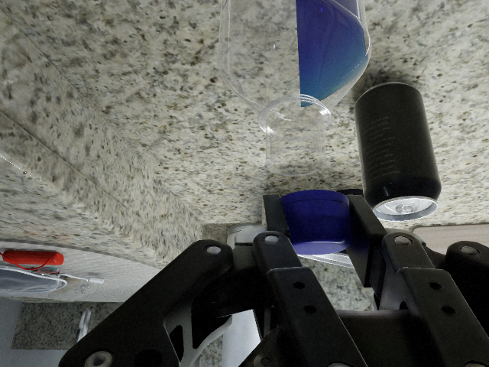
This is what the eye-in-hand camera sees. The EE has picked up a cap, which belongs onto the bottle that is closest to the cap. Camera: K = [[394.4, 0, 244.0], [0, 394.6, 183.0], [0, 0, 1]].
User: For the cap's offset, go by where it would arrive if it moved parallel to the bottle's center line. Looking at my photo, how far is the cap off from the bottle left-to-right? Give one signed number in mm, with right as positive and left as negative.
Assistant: +6 mm
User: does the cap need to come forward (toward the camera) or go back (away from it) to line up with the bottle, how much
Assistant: forward, 10 mm
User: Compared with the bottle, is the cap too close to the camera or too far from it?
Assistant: Too far
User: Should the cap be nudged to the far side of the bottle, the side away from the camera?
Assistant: No
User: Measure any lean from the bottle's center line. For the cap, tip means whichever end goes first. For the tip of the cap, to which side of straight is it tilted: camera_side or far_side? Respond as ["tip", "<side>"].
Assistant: ["tip", "camera_side"]
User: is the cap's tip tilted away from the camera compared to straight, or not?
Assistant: no
